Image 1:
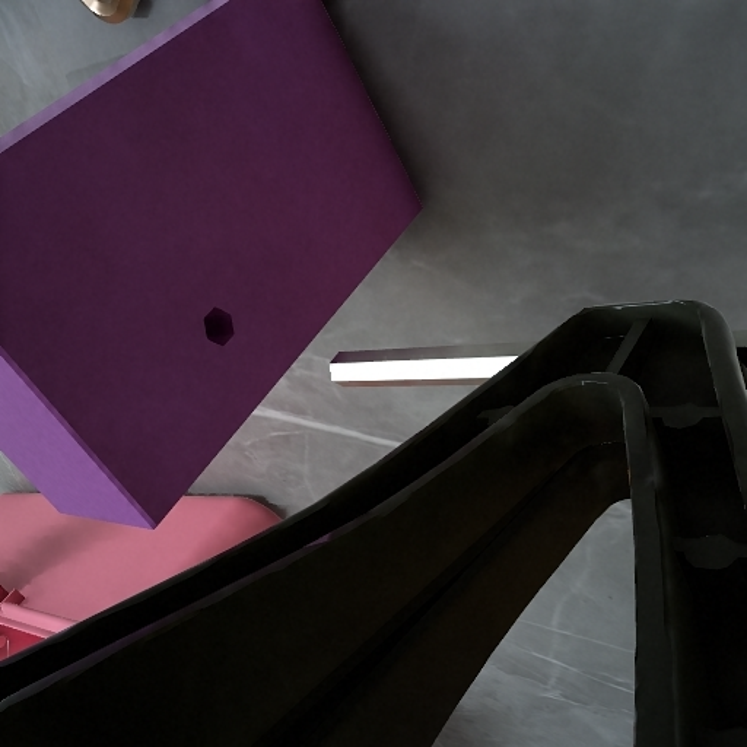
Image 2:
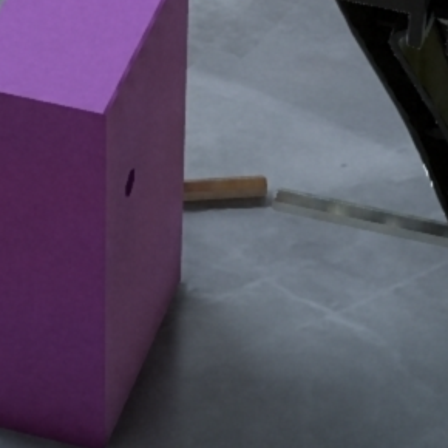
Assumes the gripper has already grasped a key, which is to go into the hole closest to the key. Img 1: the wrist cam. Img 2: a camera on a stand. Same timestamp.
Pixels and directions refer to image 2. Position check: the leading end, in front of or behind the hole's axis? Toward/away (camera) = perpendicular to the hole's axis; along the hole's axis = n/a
In front
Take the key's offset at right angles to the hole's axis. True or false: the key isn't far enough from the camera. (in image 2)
True
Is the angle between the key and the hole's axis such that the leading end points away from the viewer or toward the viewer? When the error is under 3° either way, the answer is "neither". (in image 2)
neither
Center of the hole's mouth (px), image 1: [219, 326]
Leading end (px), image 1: [338, 369]
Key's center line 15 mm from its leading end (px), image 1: [433, 367]
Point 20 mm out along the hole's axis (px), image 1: [311, 317]
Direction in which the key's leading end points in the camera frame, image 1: [-0.75, 0.01, 0.66]
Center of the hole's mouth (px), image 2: [129, 183]
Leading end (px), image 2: [274, 198]
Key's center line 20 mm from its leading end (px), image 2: [383, 222]
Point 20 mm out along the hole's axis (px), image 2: [235, 206]
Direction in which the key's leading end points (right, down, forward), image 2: [-0.95, -0.20, 0.24]
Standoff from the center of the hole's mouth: 28.0 mm
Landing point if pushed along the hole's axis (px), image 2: [124, 165]
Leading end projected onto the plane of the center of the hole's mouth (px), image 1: [202, 374]
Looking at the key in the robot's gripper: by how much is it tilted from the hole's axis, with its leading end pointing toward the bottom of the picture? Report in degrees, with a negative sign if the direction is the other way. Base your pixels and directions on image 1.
-1
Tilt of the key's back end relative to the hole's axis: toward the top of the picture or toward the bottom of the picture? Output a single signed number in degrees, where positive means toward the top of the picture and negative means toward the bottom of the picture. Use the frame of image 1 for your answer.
-1
